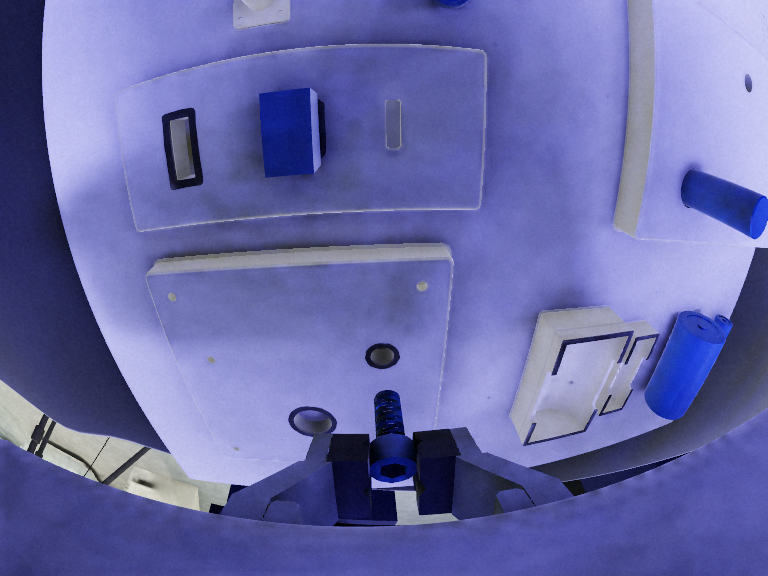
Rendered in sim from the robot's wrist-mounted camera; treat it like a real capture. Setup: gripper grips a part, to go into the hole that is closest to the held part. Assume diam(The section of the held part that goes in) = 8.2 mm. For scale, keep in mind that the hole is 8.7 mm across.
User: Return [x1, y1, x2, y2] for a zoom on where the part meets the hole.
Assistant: [290, 330, 470, 510]
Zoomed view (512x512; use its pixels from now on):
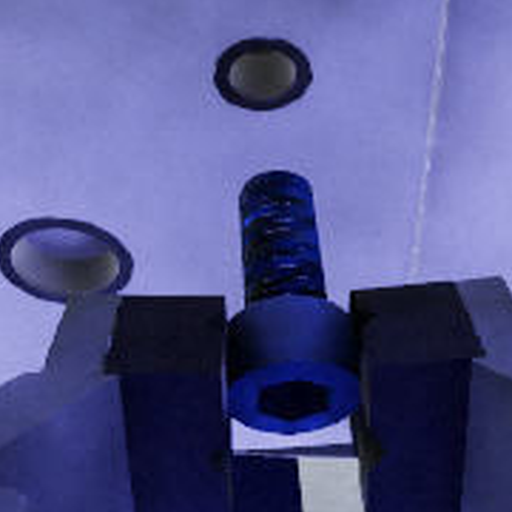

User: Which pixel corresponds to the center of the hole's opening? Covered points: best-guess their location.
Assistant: (262, 75)

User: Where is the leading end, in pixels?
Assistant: (275, 193)

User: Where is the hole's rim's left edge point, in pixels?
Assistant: (229, 78)

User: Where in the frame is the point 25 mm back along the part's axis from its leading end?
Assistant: (290, 374)

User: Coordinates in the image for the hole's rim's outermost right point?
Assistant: (296, 72)

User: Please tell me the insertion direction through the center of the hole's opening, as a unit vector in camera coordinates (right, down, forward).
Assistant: [-0.06, -0.47, 0.88]

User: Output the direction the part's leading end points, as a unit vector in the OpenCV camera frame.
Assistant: [-0.05, -0.43, 0.90]

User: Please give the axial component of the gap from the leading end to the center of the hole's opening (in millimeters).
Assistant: 23.0 mm

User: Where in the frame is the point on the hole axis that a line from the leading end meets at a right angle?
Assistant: (275, 203)

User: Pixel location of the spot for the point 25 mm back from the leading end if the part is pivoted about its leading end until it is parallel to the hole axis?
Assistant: (294, 380)

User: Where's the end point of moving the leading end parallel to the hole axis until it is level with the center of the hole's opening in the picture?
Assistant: (262, 65)

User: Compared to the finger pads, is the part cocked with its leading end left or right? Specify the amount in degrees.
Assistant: Left, 1°

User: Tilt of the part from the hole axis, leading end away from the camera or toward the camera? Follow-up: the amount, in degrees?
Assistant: Away, 2°

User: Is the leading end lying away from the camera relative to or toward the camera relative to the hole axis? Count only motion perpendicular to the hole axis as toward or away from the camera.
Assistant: Toward

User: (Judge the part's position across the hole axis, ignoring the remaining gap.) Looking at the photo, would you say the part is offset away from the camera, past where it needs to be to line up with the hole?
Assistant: No

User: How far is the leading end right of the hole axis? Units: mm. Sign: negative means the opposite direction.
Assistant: 0.1
